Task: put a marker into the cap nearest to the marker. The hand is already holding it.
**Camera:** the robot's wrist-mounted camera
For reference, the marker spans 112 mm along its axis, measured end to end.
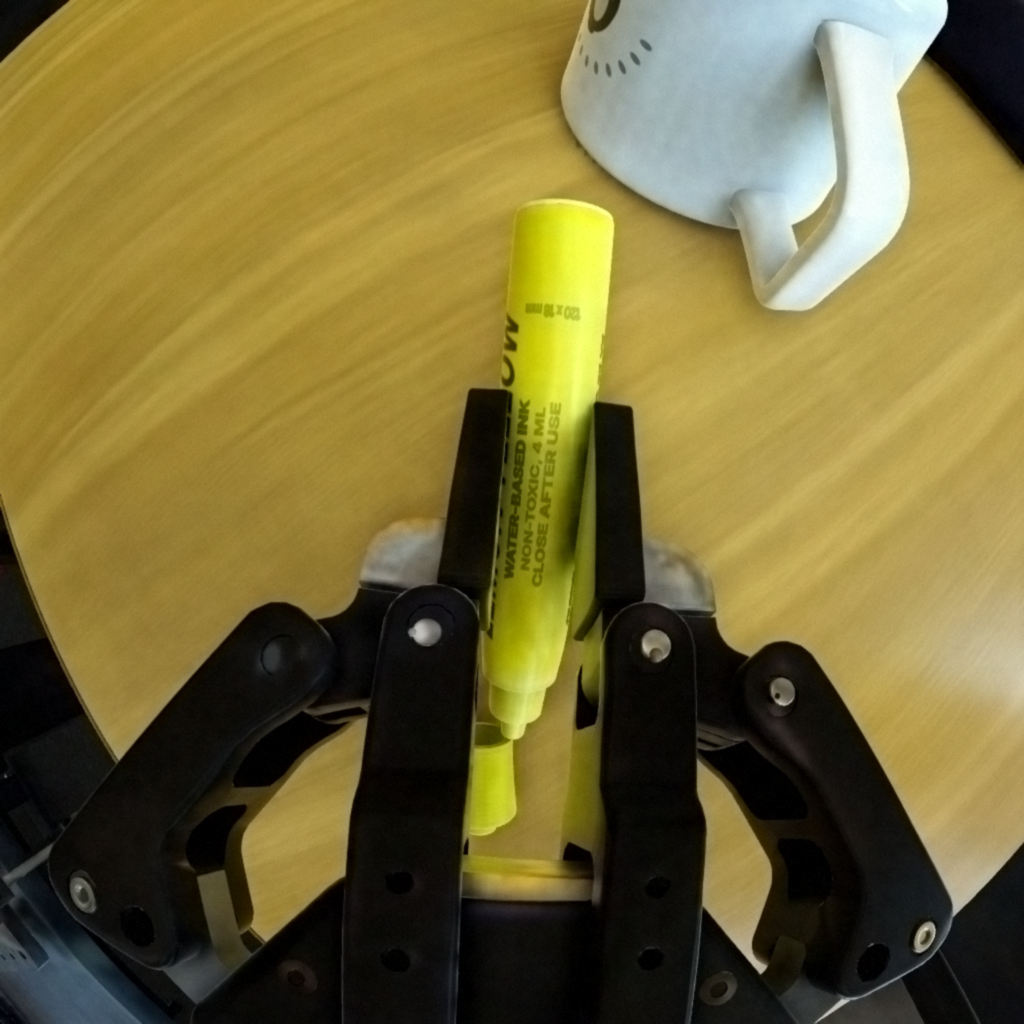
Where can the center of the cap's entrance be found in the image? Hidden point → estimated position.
(480, 734)
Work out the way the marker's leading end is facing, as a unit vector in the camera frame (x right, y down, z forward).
[-0.09, 0.96, 0.26]
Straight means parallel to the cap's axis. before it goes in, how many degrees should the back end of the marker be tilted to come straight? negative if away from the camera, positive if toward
-15°
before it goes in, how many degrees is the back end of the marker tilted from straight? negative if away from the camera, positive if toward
+15°
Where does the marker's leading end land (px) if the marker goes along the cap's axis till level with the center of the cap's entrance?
(511, 740)
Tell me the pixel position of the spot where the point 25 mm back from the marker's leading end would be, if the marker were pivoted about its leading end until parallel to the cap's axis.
(514, 637)
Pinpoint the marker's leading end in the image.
(511, 738)
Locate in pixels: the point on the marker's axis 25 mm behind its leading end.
(522, 649)
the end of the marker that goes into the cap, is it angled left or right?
left
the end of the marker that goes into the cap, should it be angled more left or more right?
right
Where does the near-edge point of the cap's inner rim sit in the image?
(478, 745)
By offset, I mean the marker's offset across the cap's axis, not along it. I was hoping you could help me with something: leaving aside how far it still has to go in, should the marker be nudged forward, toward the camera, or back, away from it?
back
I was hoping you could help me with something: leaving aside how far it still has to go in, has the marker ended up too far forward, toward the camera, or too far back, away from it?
forward
